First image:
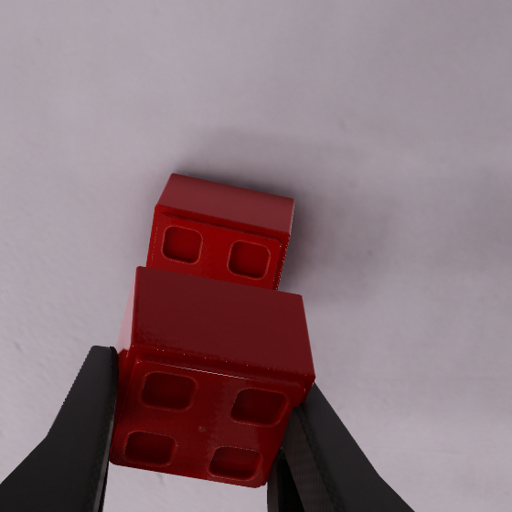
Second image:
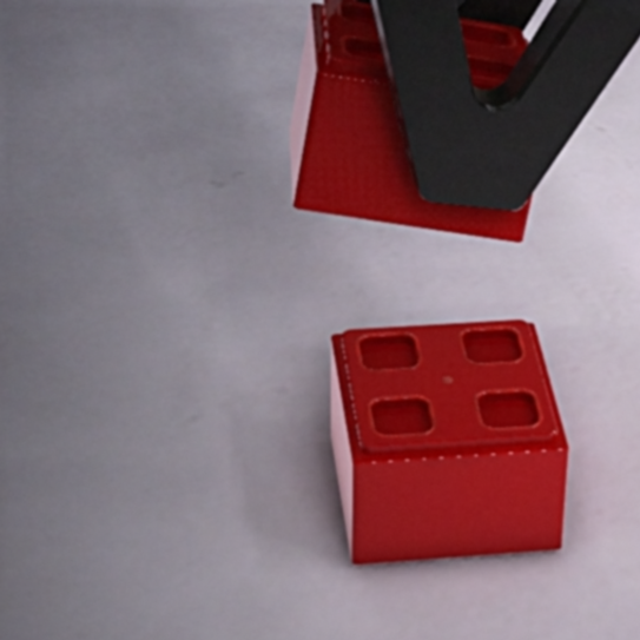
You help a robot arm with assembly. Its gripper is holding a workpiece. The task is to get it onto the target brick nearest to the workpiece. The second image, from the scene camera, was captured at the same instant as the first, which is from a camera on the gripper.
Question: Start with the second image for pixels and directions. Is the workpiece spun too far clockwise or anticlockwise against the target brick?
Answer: clockwise

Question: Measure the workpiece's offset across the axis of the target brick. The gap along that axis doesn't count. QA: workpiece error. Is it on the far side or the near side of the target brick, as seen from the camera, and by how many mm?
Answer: Far side, 1.0 mm

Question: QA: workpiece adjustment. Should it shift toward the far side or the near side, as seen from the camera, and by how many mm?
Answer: Near side, 1.0 mm

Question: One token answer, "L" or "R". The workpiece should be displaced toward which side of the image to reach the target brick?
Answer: R

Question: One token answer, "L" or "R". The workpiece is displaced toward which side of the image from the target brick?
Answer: L

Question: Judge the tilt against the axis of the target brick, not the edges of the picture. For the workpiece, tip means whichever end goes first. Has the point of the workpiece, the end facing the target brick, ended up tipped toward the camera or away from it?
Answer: Toward the camera

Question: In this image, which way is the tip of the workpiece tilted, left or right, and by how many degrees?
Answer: Left, 9 degrees
